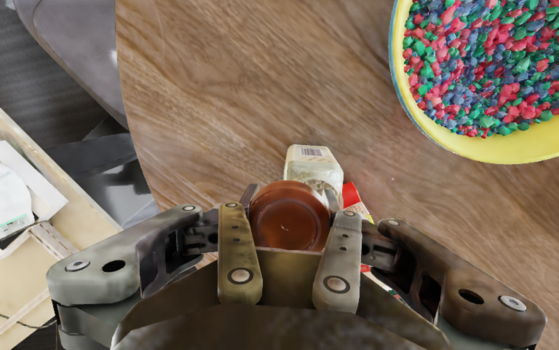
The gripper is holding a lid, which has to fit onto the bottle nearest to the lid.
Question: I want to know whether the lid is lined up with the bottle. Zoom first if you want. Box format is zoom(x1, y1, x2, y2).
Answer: zoom(190, 110, 380, 300)
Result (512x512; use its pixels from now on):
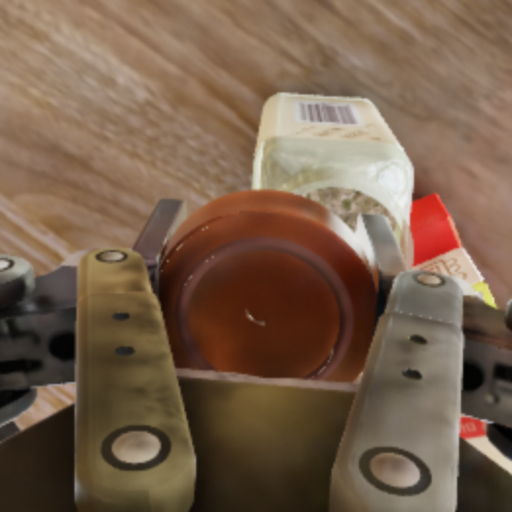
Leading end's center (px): (265, 291)
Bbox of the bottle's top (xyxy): [254, 180, 413, 327]
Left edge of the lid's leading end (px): (157, 295)
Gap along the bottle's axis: 24.3 mm
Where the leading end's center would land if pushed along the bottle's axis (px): (268, 246)
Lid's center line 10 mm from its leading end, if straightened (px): (263, 314)
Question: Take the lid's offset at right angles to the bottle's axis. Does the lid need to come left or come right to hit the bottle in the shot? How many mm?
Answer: Right, 15.7 mm
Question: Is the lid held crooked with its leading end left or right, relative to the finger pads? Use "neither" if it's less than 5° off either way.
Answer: neither
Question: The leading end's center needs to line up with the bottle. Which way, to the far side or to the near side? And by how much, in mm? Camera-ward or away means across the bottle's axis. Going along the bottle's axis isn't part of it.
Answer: Far side, 3.0 mm
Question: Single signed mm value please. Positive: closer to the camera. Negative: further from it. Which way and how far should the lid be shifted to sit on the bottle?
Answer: -3.0
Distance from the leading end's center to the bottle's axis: 15.9 mm
